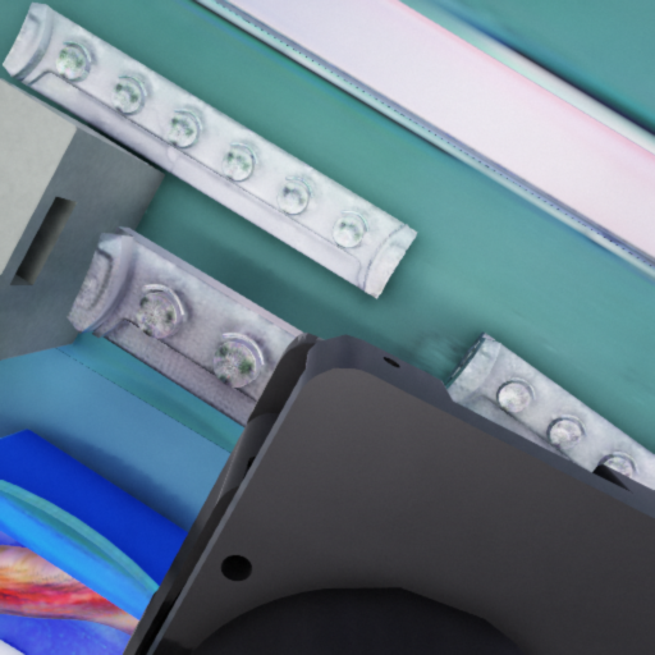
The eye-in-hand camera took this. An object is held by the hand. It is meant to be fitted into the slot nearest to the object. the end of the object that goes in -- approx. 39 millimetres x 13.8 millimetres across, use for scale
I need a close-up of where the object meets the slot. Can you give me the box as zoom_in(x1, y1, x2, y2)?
zoom_in(0, 100, 360, 460)
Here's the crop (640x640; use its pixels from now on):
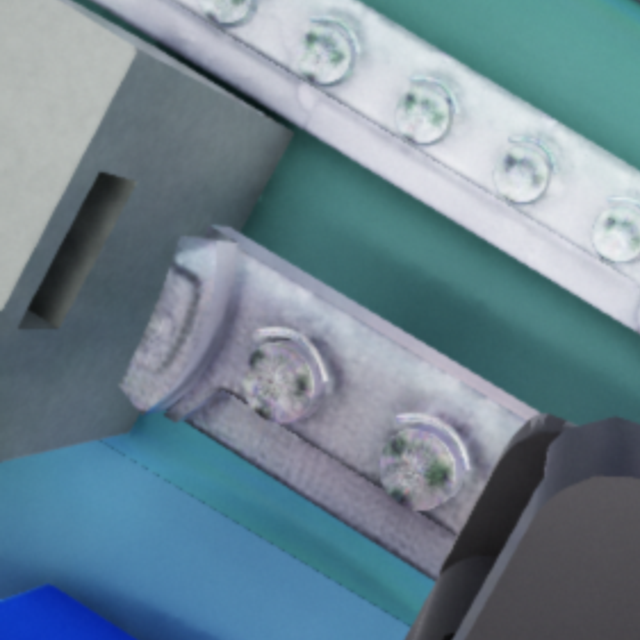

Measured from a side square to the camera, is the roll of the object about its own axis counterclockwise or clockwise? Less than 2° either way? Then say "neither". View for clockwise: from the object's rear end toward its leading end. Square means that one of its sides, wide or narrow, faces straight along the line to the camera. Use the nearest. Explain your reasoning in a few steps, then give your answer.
Across its leading end, its midline runs from [137, 392] to [208, 224]
Square to the camera, that would run from [114, 391] to [228, 233]
So it's rolled about 22° counterclockwise
=> counterclockwise

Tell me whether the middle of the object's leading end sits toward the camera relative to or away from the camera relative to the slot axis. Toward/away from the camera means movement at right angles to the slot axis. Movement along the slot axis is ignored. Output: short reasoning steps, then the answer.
Leading end at [172, 310], slot at [78, 253]
Gap along the axis ≈ 33.3 mm
Pushed straight in, it lands at [32, 224]
Its miss has a component of 54.2 px toward the camera
Scale that way ≈ 2.79 px/mm
Offset = 54.2 / 2.79 = 19.4 mm
=> toward

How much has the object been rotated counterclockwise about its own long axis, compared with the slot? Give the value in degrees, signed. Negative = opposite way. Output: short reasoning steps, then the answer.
Across its leading end, its midline runs from [137, 392] to [208, 224]
Matched to the slot, that would run from [130, 393] to [215, 226]
So it's rolled about 7° counterclockwise
=> 7

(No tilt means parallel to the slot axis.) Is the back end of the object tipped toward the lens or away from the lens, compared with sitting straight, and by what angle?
Toward the lens, 7°

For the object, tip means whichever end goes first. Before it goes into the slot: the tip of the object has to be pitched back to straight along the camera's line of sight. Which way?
Toward the lens

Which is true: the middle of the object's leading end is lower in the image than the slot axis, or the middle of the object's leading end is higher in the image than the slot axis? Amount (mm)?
higher, 0.1 mm

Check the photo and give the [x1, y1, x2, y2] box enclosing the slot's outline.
[16, 171, 137, 329]

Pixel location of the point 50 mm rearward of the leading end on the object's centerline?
[375, 436]

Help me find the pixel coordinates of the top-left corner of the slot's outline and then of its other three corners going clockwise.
[99, 171], [137, 181], [59, 328], [16, 329]

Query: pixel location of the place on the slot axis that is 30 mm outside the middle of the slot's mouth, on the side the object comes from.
[192, 323]

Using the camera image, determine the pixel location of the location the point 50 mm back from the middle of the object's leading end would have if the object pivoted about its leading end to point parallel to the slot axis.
[382, 440]
